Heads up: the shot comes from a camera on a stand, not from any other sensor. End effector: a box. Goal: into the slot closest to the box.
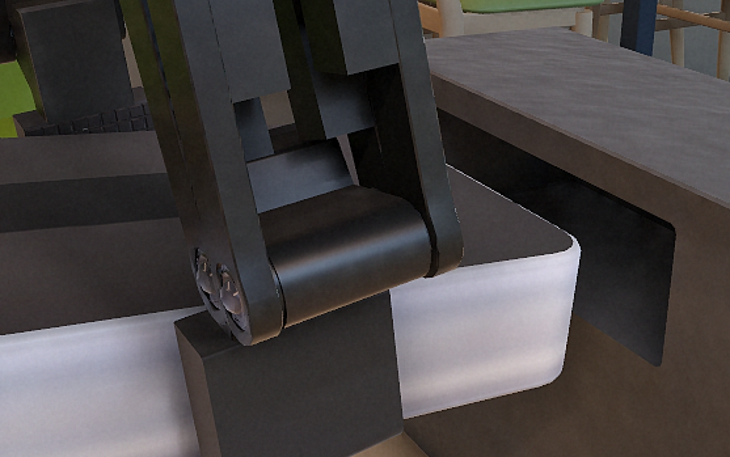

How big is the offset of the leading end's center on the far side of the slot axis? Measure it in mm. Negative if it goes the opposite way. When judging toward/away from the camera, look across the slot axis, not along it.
0.0
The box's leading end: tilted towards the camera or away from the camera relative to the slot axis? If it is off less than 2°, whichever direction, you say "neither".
away
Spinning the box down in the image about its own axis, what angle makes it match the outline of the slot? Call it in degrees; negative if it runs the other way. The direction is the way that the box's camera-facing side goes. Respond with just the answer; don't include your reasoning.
0
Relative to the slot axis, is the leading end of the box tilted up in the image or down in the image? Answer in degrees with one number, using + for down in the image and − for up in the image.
+5
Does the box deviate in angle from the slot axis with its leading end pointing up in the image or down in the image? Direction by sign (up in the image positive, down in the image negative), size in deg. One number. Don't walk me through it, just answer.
-5
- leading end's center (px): (463, 231)
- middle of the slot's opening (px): (525, 217)
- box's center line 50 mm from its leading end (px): (101, 276)
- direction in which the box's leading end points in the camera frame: [0.82, -0.07, 0.57]
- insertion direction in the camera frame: [0.83, -0.16, 0.54]
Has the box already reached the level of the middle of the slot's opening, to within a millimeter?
no
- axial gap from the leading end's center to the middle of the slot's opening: 11.0 mm
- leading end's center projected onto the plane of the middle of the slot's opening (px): (525, 217)
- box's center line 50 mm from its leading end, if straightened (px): (102, 311)
